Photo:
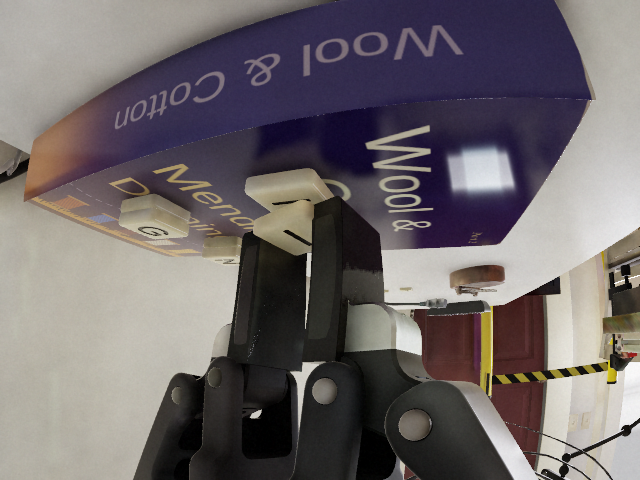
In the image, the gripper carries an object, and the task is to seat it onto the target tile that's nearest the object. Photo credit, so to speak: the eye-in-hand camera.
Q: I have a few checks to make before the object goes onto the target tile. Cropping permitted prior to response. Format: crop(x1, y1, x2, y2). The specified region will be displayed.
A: crop(170, 120, 370, 320)
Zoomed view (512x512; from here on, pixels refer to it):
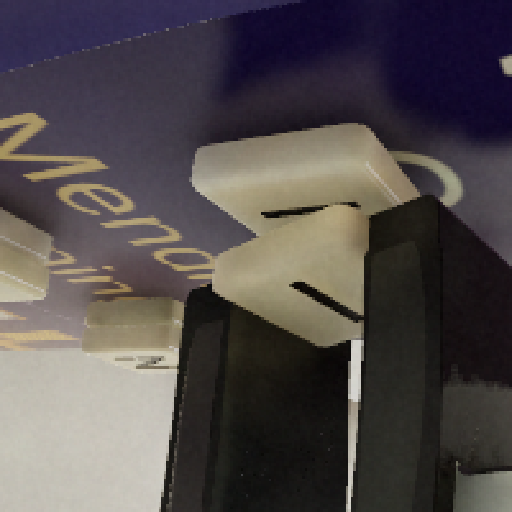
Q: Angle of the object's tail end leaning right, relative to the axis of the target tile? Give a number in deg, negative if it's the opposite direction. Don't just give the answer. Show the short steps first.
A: Leading end at (332,266)
10 mm back along its center line: (327,350)
If it were straight, that would be at (326,355)
The difference has a component of 0.1 px left
At about 9.44 px/mm, that's 0.1 / 9.44 = 0.0 mm
Its tail end leans asin(0.0 / 10) = 0° that way
Final answer: 0
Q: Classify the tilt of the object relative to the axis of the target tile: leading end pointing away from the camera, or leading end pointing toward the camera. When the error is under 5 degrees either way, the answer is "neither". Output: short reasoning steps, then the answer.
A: If it were straight, the object would be seen about 72° from end-on
It's seen about 61° from end-on
Its tail end leans 72 - 61 = 11° toward the camera, so its leading end points away from the camera
Final answer: Away
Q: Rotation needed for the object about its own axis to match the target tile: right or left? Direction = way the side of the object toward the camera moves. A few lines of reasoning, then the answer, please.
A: Across its leading end, its midline runs from (269,290) to (402,240)
Matched to the target tile, that would run from (254,279) to (415,253)
So it's rolled about 18° left
Final answer: Right
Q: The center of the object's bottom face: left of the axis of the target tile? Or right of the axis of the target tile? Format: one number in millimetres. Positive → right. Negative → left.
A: 2.8
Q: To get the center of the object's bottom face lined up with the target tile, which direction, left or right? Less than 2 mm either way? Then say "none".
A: Left
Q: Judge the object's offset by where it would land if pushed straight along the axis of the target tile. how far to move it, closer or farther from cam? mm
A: closer, 6.0 mm
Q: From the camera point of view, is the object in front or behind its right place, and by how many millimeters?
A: Behind, 6.0 mm
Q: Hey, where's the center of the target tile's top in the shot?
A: (309,211)
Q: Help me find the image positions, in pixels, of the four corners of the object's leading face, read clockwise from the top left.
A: (209,257), (343,198), (453,277), (323,319)
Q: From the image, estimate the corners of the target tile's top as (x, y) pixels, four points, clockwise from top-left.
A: (182,186), (362,161), (425,235), (270,249)
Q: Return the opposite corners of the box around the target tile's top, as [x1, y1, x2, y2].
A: [182, 161, 425, 249]
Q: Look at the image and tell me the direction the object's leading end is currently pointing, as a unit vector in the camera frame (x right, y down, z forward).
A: [0.02, -0.89, 0.45]
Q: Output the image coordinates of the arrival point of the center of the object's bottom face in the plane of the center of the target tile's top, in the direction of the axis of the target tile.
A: (334,233)
